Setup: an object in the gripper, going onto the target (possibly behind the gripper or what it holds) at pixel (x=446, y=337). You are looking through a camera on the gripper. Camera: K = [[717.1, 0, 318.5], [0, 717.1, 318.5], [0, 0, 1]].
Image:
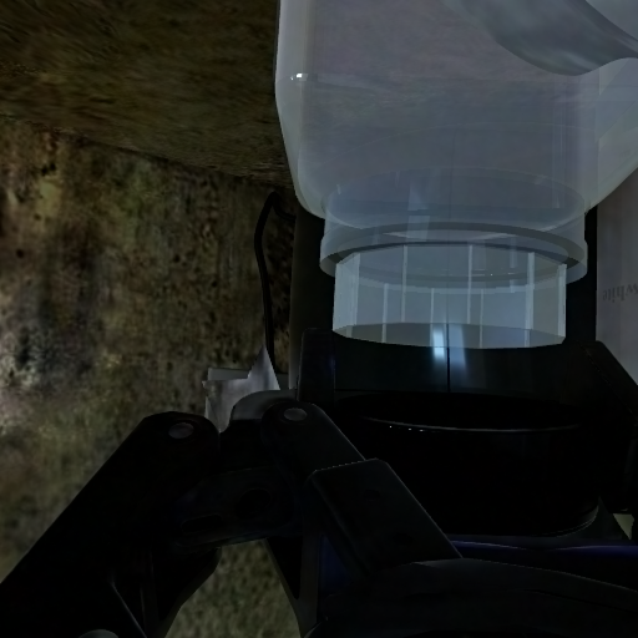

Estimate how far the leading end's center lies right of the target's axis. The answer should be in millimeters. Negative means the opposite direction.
3.5
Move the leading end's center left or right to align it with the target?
left
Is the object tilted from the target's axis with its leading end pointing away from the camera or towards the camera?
towards
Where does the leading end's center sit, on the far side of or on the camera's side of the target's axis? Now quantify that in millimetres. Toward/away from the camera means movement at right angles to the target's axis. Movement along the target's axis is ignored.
Unclear from this view: probably between 7.0 mm to the camera's side and 4.0 mm to the far side. A closer look or another angle would help.
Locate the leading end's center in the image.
(460, 408)
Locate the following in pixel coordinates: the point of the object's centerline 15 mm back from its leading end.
(459, 478)
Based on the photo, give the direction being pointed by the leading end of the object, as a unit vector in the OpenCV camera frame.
[0.02, -1.00, -0.02]
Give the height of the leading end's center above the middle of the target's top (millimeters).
15.0 mm
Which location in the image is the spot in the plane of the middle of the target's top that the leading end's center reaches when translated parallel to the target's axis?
(463, 337)
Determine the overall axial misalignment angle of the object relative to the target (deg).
9°
